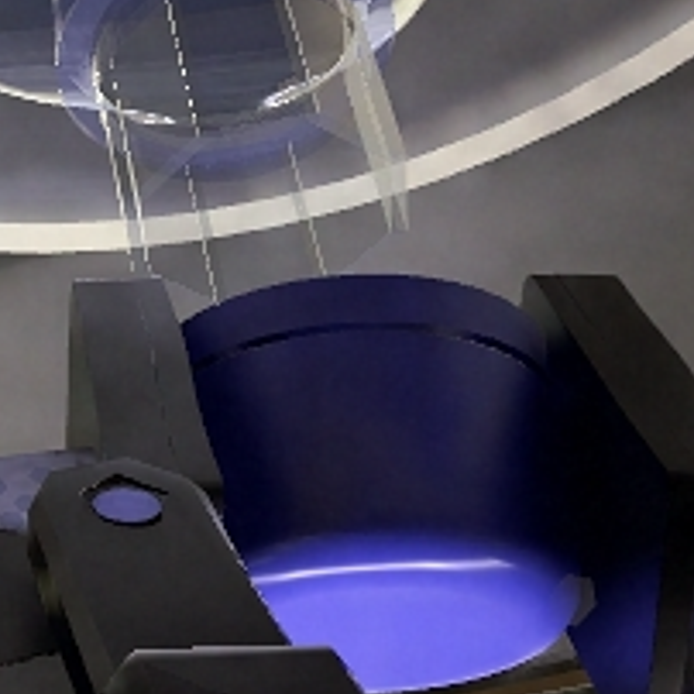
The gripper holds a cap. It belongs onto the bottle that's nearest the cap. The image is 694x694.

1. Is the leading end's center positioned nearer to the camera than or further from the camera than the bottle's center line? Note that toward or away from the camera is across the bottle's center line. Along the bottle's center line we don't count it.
nearer

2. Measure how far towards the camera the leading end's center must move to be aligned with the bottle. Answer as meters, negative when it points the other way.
-0.0016

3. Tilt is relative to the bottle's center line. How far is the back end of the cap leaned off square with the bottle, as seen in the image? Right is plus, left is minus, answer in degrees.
-8°

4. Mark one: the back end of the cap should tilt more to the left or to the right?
right

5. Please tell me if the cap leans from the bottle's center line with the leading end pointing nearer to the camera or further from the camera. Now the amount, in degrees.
nearer, 10 deg

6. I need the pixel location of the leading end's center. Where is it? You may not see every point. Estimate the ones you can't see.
(342,370)

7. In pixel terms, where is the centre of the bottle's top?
(266,217)

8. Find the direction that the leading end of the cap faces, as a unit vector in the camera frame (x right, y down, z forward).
[0.02, -0.85, 0.53]

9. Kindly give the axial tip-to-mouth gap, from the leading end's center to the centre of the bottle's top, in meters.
0.0190 m

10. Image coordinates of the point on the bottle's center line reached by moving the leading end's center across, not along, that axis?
(310,389)

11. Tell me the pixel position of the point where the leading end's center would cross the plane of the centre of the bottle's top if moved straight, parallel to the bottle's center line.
(296,198)
